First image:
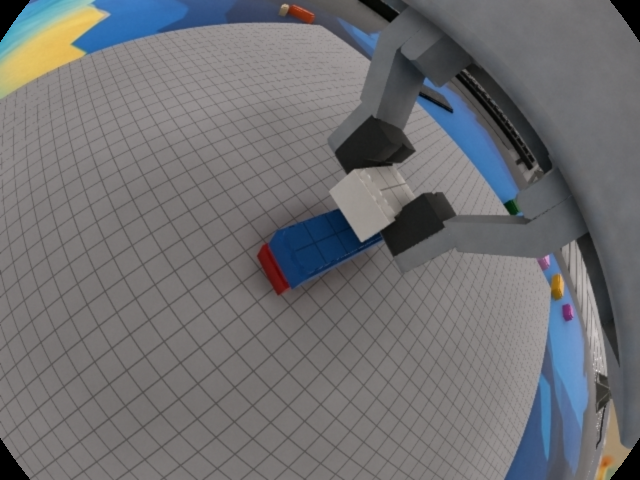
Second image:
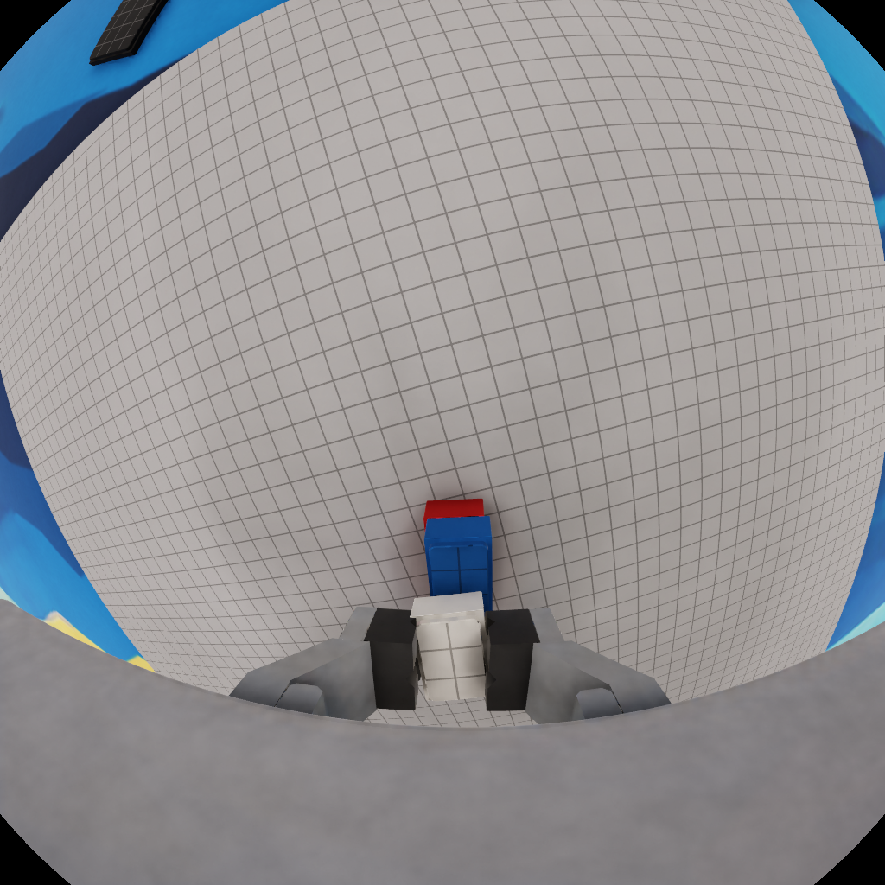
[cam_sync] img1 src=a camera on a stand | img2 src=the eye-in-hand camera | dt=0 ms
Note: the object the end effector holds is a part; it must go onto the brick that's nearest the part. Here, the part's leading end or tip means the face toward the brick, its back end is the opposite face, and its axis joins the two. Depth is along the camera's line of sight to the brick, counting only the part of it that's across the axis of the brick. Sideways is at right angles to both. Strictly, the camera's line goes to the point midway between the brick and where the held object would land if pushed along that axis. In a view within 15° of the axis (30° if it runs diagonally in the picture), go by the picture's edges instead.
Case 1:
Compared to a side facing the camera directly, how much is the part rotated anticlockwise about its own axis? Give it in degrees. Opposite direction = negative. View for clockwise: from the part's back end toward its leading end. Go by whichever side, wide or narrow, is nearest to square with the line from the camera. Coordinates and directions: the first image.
-7.1
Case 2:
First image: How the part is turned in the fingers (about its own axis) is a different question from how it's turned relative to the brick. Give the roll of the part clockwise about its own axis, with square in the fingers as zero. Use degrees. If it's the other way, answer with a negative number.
-7.5
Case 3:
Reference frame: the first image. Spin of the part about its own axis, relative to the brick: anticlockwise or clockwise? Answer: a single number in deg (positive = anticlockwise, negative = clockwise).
4.4
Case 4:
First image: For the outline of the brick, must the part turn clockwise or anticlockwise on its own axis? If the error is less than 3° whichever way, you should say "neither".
Clockwise
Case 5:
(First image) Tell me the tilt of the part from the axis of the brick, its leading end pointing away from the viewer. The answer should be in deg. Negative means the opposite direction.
-15.5
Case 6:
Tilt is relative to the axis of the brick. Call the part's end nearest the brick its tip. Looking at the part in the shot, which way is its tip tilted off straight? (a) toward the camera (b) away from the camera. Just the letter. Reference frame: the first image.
a
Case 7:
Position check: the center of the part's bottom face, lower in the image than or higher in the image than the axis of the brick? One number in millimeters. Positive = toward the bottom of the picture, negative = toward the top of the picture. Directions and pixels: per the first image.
-2
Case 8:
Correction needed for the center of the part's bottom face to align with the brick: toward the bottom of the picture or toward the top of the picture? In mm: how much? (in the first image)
Down, 2 mm
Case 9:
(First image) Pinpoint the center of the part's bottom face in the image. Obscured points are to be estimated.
x=365, y=208
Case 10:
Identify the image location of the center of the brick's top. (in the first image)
x=355, y=225
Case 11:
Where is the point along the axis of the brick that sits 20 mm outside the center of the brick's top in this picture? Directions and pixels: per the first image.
x=393, y=190
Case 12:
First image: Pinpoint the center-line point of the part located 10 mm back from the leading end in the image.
x=390, y=189
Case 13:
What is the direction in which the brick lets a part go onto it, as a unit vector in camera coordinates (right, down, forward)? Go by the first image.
[-0.40, 0.40, 0.82]
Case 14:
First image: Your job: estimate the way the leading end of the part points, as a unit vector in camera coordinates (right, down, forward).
[-0.62, 0.46, 0.64]
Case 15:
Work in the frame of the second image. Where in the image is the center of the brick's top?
x=462, y=618
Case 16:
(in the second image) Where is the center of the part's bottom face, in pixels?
x=454, y=637
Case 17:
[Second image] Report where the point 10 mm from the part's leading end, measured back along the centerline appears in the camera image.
x=453, y=660
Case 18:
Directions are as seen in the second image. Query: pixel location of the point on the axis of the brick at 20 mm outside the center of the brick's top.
x=460, y=679
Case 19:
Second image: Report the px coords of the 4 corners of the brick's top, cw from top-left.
x=427, y=546, x=488, y=544, x=489, y=671, x=441, y=672
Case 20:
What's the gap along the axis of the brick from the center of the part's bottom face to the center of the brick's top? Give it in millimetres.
7 mm
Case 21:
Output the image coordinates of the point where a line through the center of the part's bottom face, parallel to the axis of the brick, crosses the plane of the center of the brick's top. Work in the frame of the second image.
x=454, y=617
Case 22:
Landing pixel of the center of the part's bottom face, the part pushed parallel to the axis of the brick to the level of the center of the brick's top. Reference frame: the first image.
x=352, y=220
